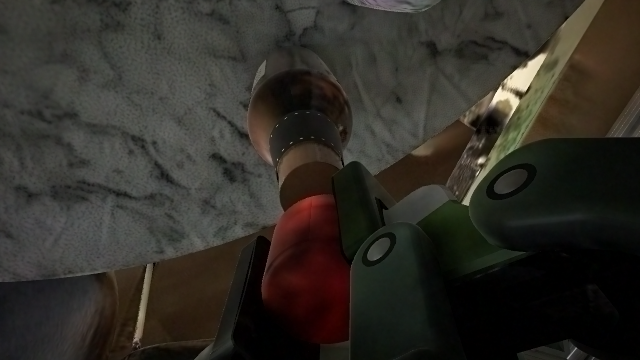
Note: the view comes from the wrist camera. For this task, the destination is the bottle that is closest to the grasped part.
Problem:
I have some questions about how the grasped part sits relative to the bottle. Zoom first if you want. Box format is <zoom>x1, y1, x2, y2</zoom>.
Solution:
<zoom>250, 120, 450, 320</zoom>
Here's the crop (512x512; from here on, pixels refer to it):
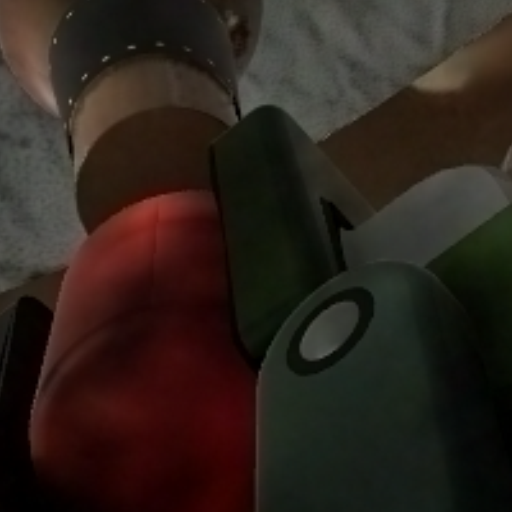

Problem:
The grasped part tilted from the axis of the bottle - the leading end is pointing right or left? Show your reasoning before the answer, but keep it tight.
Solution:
Leading end at (197, 313)
20 mm back along its center line: (204, 456)
If it were straight, that would be at (226, 452)
The difference has a component of 22.1 px left
At about 13.15 px/mm, that's 22.1 / 13.15 = 1.7 mm
Its rear end leans asin(1.7 / 20) = 5° that way, so its leading end points right
Final answer: Right

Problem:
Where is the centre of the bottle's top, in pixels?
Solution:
(167, 193)

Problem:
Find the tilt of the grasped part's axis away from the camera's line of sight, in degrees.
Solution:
32 degrees

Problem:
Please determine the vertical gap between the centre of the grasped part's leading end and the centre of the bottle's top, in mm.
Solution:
26.4 mm

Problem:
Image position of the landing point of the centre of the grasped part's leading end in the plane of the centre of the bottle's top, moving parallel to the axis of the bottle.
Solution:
(171, 192)
